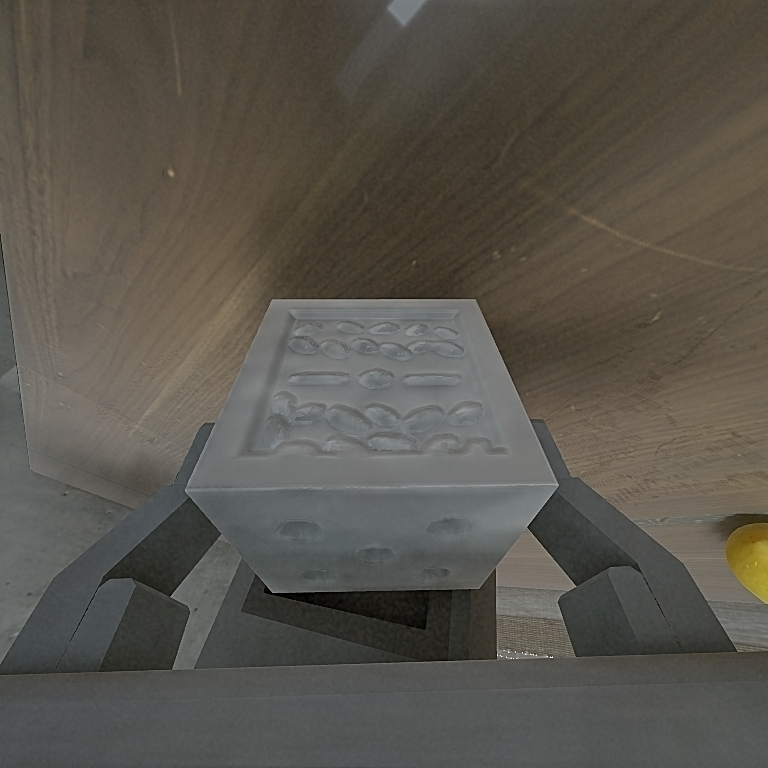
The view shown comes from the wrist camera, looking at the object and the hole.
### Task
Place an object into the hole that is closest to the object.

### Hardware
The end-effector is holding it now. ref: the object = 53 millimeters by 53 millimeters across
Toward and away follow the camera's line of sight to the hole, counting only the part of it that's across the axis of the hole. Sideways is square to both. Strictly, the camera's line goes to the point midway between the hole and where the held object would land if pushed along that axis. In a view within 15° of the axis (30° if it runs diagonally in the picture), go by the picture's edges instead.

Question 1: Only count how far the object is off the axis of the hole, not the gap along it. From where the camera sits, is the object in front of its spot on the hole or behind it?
in front
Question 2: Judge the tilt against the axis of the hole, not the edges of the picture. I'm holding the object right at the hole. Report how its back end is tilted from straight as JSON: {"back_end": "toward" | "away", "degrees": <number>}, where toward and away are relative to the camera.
{"back_end": "toward", "degrees": 15.5}
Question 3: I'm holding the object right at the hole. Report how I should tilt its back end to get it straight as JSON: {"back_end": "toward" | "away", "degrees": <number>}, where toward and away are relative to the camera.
{"back_end": "away", "degrees": 15.5}
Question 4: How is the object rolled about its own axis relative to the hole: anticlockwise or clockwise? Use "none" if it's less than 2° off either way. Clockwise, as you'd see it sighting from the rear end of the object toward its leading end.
anticlockwise
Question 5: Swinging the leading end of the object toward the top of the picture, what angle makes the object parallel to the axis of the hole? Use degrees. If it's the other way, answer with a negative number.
17.5
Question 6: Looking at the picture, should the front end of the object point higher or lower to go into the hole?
higher
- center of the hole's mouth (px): [358, 512]
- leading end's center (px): [376, 493]
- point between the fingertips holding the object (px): [375, 430]
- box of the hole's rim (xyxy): [262, 439, 444, 630]
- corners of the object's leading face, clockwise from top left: [304, 427], [446, 426], [479, 589], [271, 593]
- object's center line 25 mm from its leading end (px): [375, 447]
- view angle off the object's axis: 27.2°
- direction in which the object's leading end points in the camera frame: [-0.01, 0.72, 0.69]
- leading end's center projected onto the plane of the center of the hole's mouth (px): [394, 512]
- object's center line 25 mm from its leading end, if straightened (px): [338, 453]
